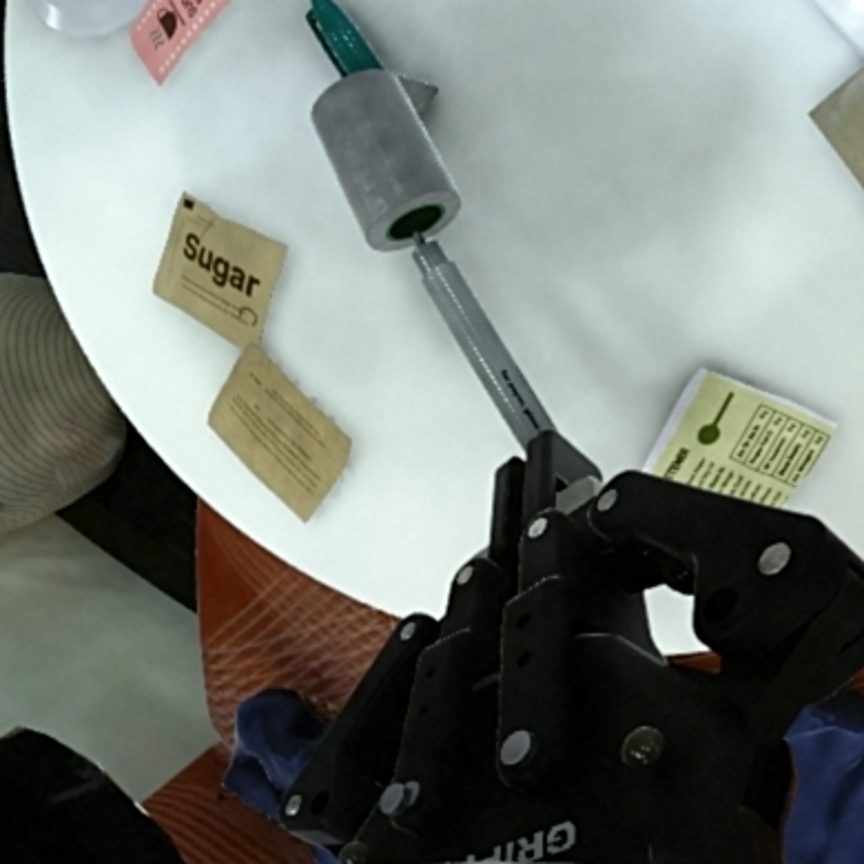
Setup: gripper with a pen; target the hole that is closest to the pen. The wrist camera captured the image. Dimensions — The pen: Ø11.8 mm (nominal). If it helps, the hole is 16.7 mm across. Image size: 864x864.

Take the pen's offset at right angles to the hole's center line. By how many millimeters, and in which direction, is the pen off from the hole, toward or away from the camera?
4 mm away from the camera
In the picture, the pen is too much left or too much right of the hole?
Too much left
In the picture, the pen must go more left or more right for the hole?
More right
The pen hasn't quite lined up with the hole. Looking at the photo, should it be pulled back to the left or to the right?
It should be pulled back to the right.
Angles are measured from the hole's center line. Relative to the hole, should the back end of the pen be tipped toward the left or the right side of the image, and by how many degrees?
Toward the left side, 3 degrees
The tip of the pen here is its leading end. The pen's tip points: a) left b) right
a
